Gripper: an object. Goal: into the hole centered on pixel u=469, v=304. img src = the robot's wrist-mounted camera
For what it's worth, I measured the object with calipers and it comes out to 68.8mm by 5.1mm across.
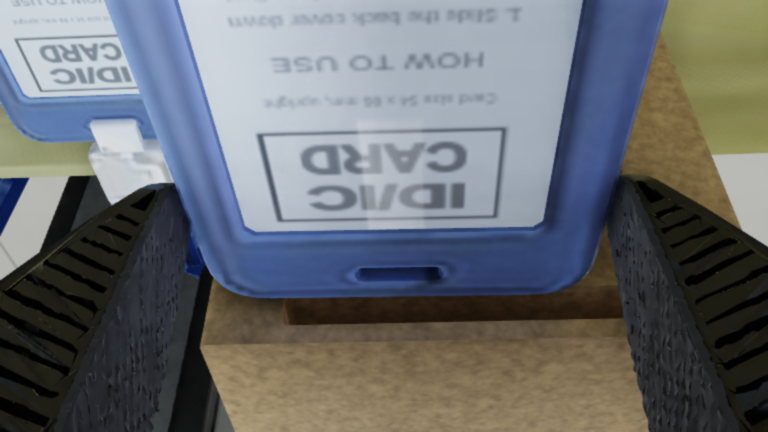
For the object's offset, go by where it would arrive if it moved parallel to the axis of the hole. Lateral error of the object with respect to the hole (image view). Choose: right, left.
Left
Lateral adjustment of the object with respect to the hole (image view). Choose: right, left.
Right
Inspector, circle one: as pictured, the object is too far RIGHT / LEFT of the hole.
Left
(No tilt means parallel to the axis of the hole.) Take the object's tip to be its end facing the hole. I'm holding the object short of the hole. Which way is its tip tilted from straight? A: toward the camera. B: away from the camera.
B
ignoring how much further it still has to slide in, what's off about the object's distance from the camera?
it's too far
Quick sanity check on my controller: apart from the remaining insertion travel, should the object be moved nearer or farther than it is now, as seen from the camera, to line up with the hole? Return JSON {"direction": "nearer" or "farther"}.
{"direction": "nearer"}
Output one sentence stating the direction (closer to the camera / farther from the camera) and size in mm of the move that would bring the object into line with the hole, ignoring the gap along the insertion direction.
Move it 1.3 mm closer to the camera.
